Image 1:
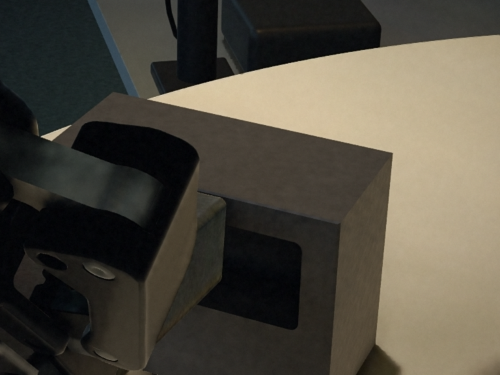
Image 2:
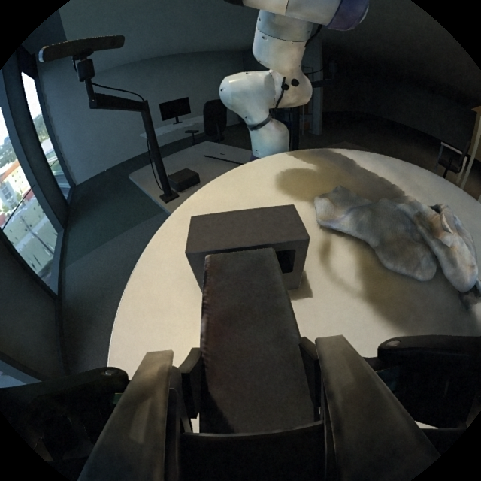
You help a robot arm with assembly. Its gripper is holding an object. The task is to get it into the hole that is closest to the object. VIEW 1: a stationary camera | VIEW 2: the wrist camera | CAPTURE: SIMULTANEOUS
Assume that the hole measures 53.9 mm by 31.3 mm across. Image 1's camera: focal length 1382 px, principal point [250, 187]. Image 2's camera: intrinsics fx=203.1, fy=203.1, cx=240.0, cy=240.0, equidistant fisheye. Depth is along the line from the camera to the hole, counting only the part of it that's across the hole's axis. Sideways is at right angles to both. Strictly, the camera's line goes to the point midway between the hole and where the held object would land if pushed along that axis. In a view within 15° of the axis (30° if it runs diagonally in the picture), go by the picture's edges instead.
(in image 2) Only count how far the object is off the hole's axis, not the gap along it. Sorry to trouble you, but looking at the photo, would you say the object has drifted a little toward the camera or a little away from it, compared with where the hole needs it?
toward
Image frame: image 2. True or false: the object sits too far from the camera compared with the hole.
False
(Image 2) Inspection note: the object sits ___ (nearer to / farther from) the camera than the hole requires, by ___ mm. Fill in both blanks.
Nearer to, 17.1 mm
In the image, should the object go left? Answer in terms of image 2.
No
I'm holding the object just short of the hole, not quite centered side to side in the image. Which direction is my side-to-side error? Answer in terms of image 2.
Leftward.
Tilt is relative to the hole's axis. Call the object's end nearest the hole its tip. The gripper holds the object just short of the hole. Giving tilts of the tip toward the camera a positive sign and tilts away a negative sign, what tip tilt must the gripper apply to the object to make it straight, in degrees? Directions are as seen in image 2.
+6°
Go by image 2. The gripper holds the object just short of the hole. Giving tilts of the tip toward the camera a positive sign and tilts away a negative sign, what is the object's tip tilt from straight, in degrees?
-6°
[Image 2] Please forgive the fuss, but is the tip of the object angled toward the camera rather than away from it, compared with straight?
No
